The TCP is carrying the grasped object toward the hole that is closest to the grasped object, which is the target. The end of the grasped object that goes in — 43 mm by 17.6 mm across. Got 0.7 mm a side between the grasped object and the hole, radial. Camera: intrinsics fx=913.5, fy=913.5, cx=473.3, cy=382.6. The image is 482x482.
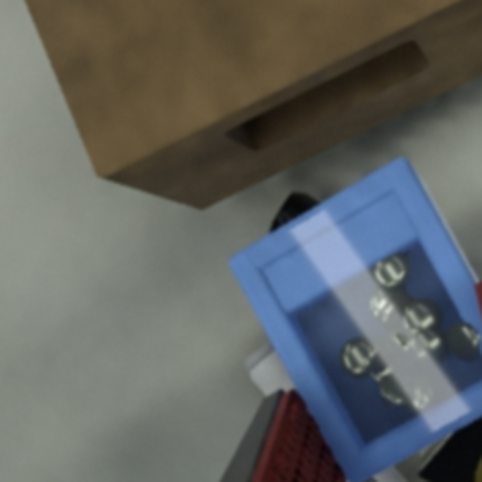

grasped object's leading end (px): [323, 212]
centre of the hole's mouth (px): [329, 99]
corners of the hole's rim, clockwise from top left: [220, 133], [412, 38], [432, 66], [256, 152]
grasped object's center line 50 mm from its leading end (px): [437, 418]
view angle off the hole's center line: 70 deg
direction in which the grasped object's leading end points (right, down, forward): [-0.48, -0.88, 0.02]
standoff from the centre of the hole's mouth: 22.1 mm
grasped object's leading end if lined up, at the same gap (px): [369, 194]
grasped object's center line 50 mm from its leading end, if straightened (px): [413, 430]
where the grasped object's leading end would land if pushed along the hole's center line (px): [283, 116]
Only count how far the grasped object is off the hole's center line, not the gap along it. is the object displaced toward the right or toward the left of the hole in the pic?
toward the left
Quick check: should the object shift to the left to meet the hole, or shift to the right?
It should shift to the right.
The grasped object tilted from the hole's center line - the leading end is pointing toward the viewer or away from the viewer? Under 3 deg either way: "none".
none
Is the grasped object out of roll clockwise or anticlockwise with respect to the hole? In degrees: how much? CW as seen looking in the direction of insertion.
clockwise, 3 deg
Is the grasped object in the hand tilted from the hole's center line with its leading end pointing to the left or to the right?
left
